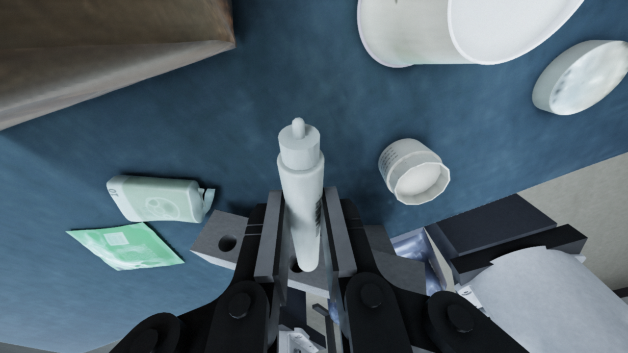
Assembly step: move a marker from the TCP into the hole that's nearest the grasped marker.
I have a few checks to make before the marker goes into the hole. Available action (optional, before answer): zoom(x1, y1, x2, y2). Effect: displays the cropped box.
zoom(240, 210, 350, 320)
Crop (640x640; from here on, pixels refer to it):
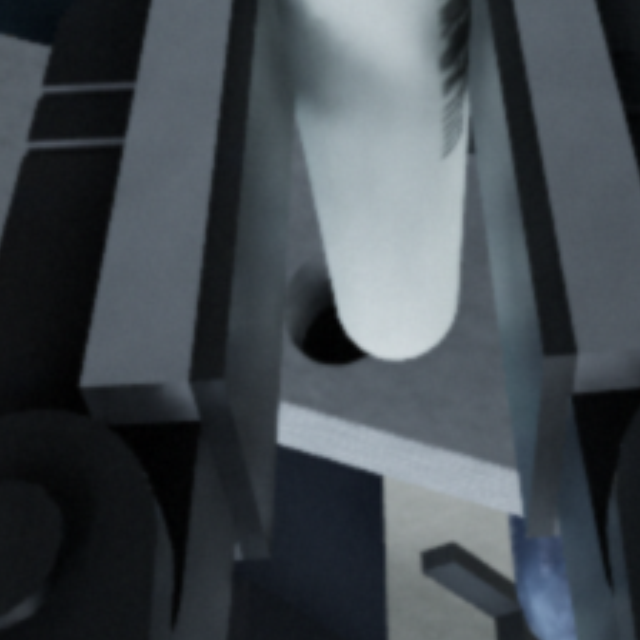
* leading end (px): (397, 296)
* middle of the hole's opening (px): (338, 305)
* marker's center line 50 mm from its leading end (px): (385, 128)
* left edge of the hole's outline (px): (283, 305)
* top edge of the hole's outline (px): (340, 249)
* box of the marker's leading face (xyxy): [336, 235, 457, 361]
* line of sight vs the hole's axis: 14 degrees
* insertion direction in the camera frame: [0.00, 0.60, 0.80]
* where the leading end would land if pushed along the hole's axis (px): (402, 356)
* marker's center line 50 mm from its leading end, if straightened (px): (383, 153)

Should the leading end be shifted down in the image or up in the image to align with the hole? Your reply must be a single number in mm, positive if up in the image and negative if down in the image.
+7.2

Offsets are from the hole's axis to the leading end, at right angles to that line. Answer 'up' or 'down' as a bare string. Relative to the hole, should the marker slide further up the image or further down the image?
up

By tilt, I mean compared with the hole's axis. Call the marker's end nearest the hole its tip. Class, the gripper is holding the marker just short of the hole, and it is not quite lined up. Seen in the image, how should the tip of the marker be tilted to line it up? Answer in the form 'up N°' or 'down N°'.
up 3°

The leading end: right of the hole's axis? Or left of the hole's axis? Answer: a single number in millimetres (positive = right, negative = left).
+10.0

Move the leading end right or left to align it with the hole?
left

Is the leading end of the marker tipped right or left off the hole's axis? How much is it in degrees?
0 degrees
